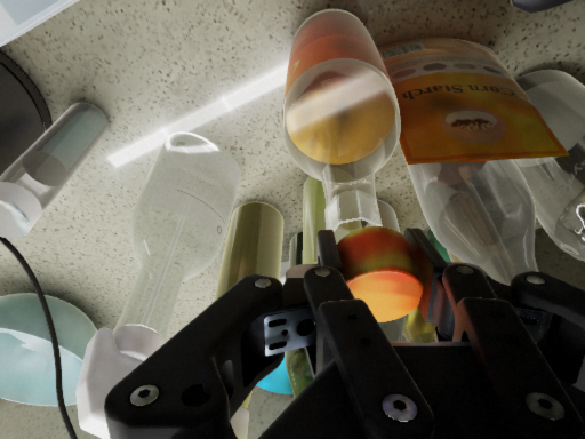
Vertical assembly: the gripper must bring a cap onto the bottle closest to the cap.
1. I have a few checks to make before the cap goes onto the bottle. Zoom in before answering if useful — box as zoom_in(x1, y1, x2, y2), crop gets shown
zoom_in(280, 170, 440, 330)
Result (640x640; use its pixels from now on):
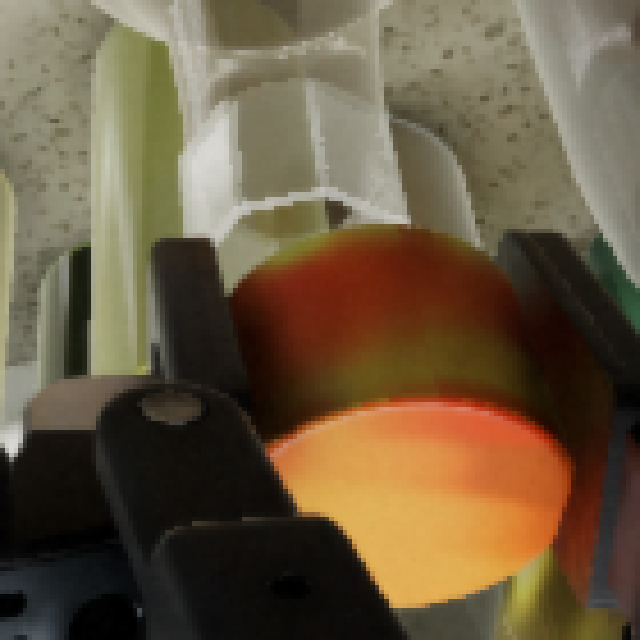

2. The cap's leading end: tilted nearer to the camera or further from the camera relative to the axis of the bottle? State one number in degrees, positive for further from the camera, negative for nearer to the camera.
-1.4

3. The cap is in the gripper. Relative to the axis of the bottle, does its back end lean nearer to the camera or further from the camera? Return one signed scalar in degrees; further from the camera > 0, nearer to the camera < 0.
+1.4

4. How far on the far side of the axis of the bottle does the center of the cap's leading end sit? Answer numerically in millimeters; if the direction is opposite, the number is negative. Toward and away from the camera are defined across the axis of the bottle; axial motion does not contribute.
-2.4

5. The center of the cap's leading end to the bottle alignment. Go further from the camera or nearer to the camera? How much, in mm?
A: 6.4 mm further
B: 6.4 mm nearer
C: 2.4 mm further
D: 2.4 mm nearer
C

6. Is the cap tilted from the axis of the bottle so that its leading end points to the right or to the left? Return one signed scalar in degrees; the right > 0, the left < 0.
-1.2

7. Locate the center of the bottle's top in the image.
(304, 276)

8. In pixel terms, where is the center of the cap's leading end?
(364, 330)

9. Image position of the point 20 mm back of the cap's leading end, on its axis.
(395, 490)

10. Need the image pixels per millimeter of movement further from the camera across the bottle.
6.7

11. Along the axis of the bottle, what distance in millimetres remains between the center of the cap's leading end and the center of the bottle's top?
11.4 mm

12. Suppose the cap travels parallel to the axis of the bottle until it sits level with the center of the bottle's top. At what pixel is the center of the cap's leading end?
(351, 253)

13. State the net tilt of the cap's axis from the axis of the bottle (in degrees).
1.8°
